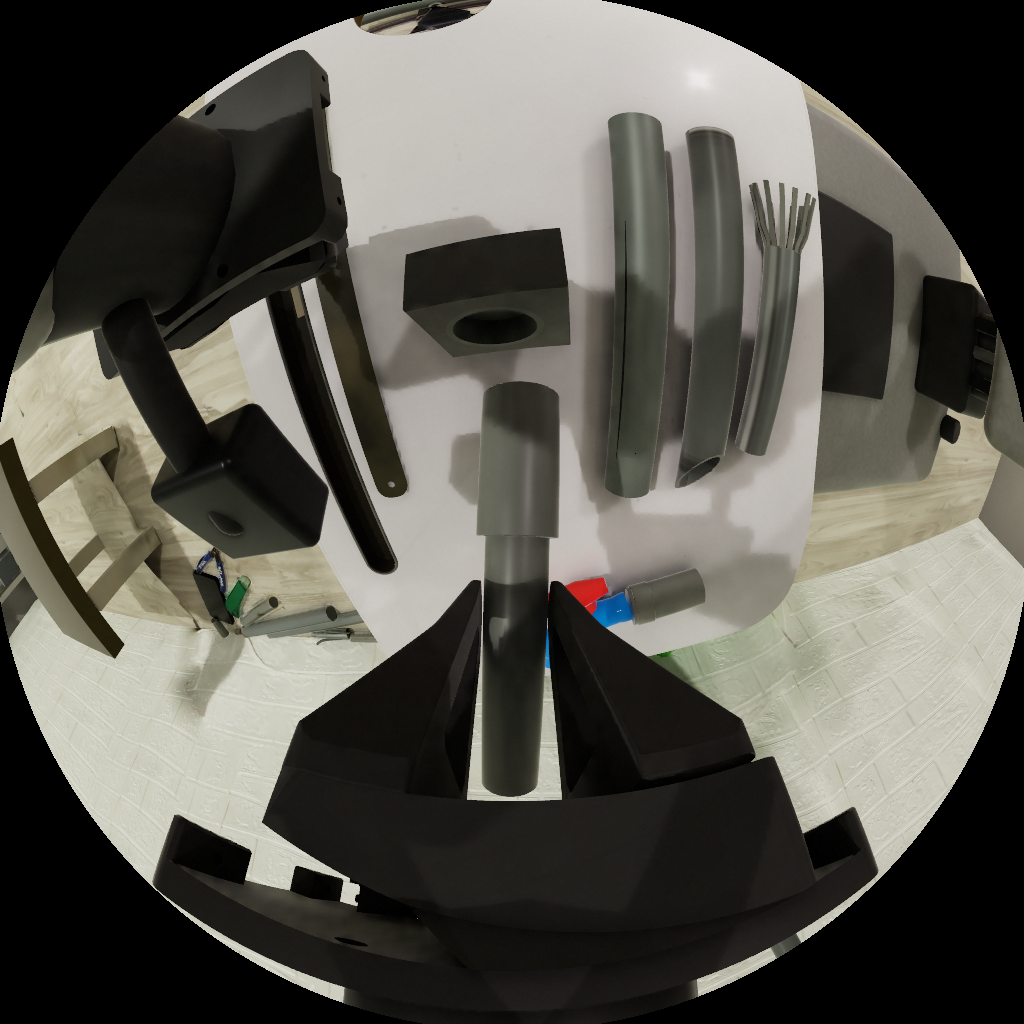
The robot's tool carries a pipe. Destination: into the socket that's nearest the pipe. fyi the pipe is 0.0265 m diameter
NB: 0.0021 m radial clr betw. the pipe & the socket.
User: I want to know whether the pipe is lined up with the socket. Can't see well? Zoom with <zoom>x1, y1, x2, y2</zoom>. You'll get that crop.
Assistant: <zoom>300, 280, 760, 740</zoom>
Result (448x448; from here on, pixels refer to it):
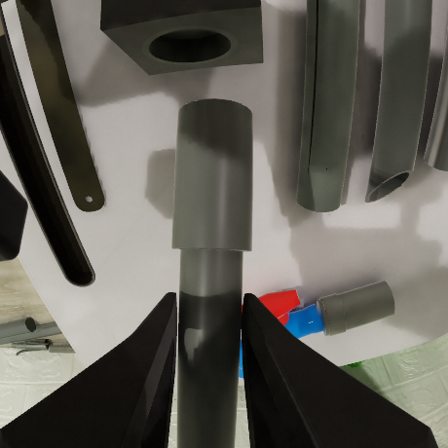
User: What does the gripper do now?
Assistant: Tilt the pipe's tail end 5° to the right and 11° away from the viewer, pivoting on its leading end. Shift the pipe 7.8 mm to the left. Then push it straight in.
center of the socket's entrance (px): (189, 47)
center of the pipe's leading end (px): (215, 114)
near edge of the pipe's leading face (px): (216, 98)
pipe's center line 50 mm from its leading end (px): (211, 256)
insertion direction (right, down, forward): [-0.06, -0.99, -0.08]
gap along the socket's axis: 27.3 mm
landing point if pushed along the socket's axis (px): (210, 45)
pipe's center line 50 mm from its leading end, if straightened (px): (222, 254)
